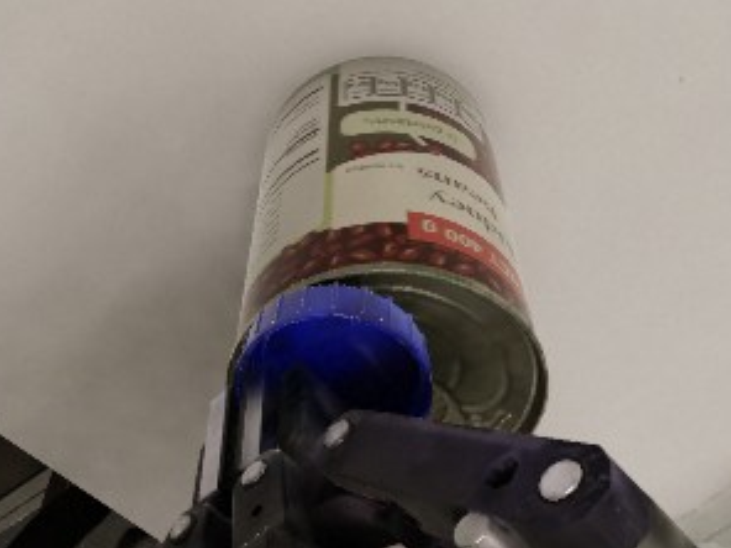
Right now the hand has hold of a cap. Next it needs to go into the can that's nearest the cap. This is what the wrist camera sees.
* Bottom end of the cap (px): (335, 357)
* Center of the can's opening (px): (385, 399)
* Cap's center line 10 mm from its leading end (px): (332, 388)
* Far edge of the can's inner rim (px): (383, 500)
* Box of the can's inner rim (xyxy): [230, 273, 544, 499]
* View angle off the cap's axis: 39 degrees
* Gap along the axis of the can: 11.1 mm
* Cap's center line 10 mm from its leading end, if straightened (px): (334, 390)
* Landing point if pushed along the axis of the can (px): (336, 324)
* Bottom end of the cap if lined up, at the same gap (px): (386, 433)
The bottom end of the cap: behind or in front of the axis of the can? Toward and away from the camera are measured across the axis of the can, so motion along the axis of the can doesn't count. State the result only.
In front
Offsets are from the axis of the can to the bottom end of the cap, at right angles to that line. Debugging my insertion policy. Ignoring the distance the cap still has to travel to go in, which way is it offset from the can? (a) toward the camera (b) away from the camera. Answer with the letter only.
a
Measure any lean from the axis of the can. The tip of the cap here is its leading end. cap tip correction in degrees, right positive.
-2
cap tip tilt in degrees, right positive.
2
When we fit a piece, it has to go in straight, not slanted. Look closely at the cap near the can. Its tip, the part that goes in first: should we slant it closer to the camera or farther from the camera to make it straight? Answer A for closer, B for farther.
A
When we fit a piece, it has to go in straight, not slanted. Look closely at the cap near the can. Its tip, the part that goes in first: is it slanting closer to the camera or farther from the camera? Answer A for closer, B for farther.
B
